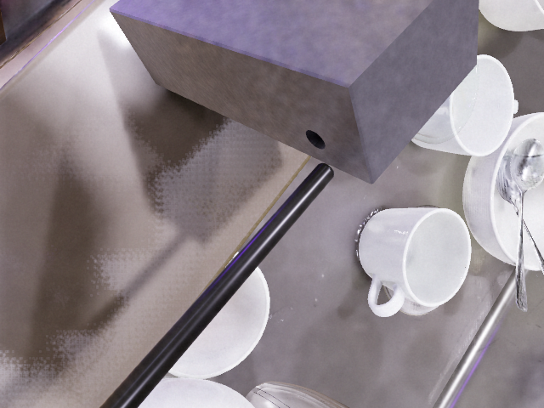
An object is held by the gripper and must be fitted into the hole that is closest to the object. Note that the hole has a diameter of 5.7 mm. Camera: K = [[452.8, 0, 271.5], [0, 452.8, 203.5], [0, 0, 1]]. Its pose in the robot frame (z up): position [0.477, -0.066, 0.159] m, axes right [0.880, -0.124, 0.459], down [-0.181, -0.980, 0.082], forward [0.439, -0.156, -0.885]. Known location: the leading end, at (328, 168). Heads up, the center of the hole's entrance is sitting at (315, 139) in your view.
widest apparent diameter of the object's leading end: 20 px
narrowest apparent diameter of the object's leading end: 8 px
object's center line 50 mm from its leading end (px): (173, 344)
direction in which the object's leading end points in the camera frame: [0.64, -0.72, 0.26]

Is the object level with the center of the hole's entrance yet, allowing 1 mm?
no
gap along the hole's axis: 3 mm
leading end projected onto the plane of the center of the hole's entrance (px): (336, 159)
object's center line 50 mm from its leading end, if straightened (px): (168, 341)

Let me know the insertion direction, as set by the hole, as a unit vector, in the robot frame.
[0.83, 0.56, 0.00]

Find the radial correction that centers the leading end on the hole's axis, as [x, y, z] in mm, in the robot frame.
[-3.4, 5.0, -2.5]

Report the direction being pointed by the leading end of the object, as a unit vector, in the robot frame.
[0.81, 0.58, 0.00]

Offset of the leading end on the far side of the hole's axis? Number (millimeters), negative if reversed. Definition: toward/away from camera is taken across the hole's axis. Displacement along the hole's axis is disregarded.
0

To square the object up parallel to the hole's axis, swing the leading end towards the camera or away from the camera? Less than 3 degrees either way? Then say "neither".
neither

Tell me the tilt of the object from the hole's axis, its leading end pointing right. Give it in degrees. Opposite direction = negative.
-1

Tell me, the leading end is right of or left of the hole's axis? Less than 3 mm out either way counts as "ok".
right

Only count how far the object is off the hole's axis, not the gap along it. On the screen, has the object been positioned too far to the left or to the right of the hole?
It has been positioned too far to the right.
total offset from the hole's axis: 7 mm
